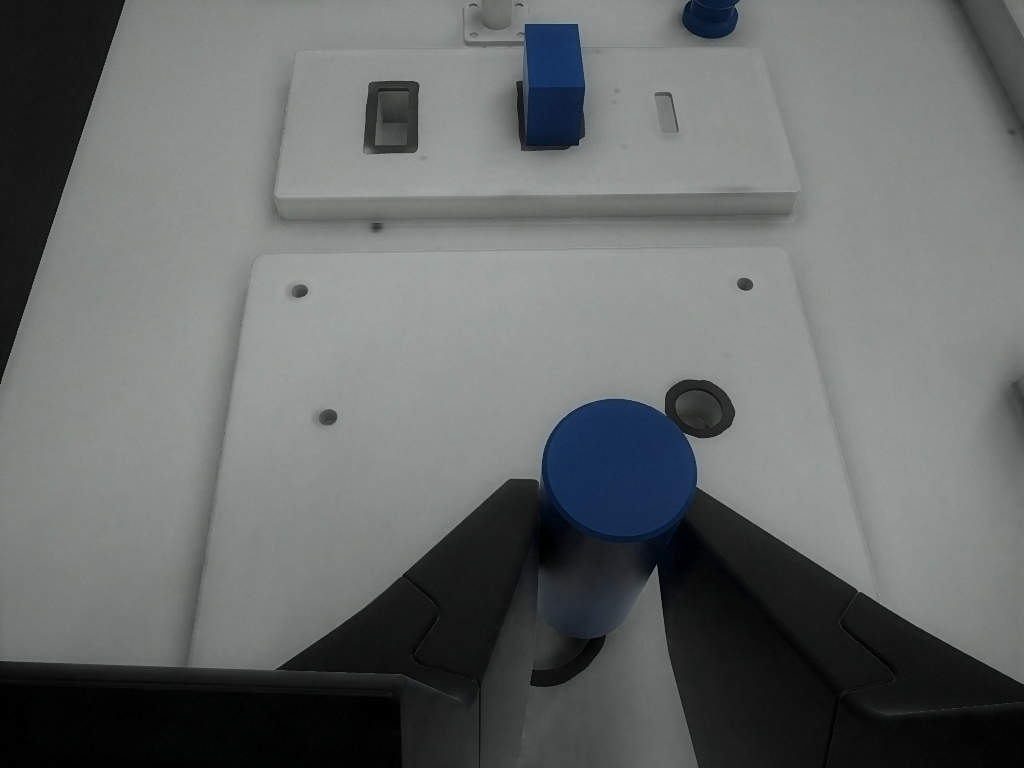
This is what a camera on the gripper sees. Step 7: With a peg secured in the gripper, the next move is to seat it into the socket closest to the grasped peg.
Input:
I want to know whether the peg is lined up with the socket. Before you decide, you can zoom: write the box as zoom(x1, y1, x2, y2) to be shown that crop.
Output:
zoom(410, 360, 780, 730)
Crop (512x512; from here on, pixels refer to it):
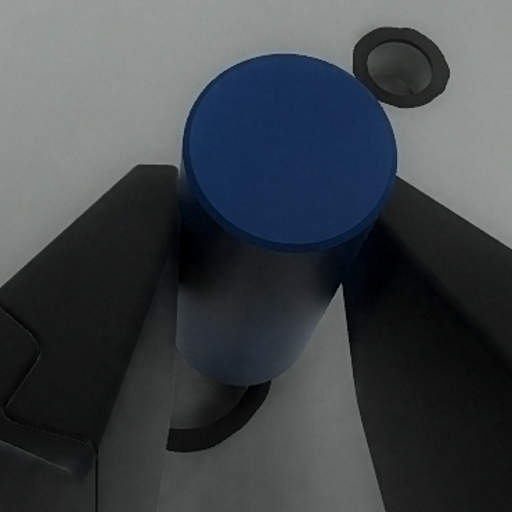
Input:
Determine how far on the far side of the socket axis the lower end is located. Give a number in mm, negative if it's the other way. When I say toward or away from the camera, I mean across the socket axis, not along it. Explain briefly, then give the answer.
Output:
Lower end at (239, 312), socket at (180, 353)
Gap along the axis ≈ 7.5 mm
Pushed straight in, it lands at (233, 333)
Its miss has a component of 32.9 px farther from the camera
Scale that way ≈ 8.38 px/mm
Offset = 32.9 / 8.38 = 3.9 mm
Final answer: 3.9
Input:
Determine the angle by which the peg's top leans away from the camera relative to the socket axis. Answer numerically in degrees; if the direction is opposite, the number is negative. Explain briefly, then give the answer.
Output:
Lower end at (239, 312)
30 mm back along its center line: (264, 228)
If it were straight, that would be at (269, 206)
The difference has a component of 22.1 px closer to the camera
At about 10.24 px/mm, that's 22.1 / 10.24 = 2.2 mm
Its top leans asin(2.2 / 30) = 4° that way, so its lower end points farther from the camera
Final answer: -4
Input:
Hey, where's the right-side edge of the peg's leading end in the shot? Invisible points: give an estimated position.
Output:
(310, 330)
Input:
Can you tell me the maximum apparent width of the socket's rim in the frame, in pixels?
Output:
148 px
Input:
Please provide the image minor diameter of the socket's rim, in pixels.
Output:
143 px
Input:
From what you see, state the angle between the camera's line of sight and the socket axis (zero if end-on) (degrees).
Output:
17 deg
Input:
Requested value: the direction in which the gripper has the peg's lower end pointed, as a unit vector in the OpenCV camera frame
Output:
[0.00, 0.46, 0.89]
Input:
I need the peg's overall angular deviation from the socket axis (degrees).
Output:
4 deg
